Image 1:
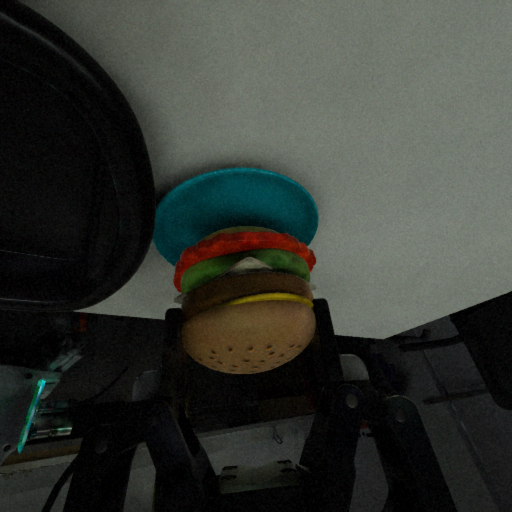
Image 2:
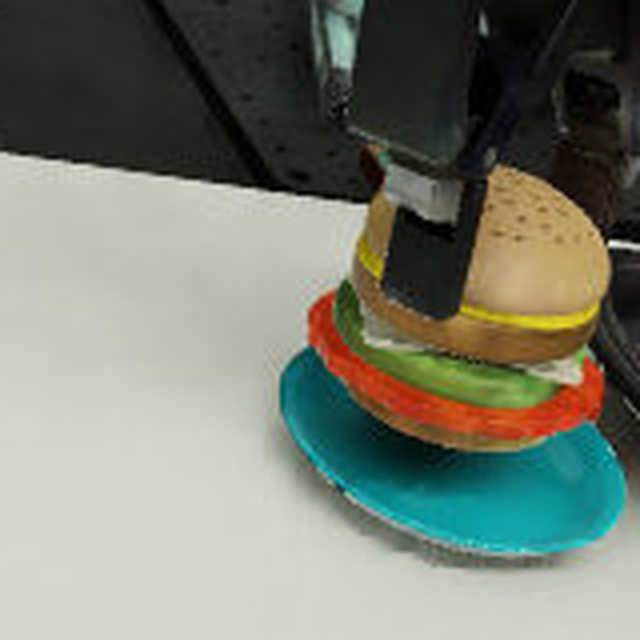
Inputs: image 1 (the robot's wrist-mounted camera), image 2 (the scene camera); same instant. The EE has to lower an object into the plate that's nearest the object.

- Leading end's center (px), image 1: (238, 255)
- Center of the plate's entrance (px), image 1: (237, 238)
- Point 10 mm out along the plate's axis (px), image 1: (239, 251)
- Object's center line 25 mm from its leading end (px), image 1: (242, 293)
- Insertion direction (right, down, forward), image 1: [-0.15, -0.81, 0.56]
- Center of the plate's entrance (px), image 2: (453, 431)
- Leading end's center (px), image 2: (446, 394)
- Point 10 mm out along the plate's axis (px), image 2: (464, 401)
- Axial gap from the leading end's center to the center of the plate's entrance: 8.1 mm
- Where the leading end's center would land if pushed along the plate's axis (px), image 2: (437, 418)
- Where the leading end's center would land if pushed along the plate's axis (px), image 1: (237, 244)
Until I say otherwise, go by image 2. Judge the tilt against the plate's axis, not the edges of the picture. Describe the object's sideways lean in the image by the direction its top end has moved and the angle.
Left, 4°
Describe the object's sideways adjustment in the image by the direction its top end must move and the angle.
Right, 4°
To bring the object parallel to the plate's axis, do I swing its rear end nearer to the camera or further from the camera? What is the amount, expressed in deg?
Nearer, 3°
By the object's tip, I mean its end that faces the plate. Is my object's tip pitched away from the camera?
No.
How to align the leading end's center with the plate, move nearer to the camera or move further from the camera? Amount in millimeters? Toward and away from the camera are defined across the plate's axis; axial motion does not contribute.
Nearer, 3.5 mm
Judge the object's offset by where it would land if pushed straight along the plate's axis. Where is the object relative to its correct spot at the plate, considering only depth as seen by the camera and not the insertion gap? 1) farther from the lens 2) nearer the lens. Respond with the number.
1
